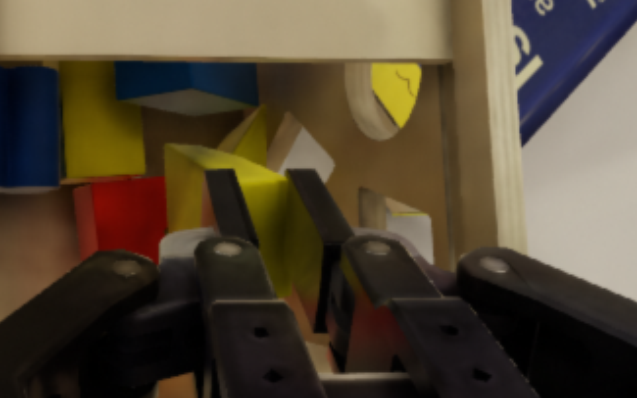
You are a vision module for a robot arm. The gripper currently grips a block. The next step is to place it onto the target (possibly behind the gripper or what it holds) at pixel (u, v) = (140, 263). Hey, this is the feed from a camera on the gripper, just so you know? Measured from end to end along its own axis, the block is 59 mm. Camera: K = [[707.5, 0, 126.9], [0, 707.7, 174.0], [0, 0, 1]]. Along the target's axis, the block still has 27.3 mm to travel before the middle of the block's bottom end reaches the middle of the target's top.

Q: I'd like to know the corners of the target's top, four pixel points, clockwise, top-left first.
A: (90, 182), (168, 174), (189, 342), (110, 357)
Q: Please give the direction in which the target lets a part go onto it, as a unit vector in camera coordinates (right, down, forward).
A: [-0.30, 0.09, 0.95]
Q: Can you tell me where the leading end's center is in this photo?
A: (185, 186)
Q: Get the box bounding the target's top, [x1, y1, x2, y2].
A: [90, 174, 189, 357]
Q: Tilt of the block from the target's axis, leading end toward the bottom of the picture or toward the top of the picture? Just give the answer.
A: up
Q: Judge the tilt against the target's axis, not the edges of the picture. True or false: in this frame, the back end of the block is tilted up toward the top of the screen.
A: False
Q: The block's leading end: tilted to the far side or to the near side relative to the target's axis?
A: far side
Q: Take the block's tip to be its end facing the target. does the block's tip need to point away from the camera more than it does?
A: no
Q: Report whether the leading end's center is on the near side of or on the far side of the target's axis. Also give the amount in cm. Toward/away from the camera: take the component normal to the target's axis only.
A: far side, 0.72 cm
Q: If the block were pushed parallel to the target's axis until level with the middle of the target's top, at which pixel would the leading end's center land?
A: (156, 192)
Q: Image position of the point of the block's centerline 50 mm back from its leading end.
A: (250, 229)
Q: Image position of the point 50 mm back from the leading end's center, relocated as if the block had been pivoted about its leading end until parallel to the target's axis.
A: (261, 172)
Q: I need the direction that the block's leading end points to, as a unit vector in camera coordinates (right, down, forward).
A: [-0.24, -0.20, 0.95]
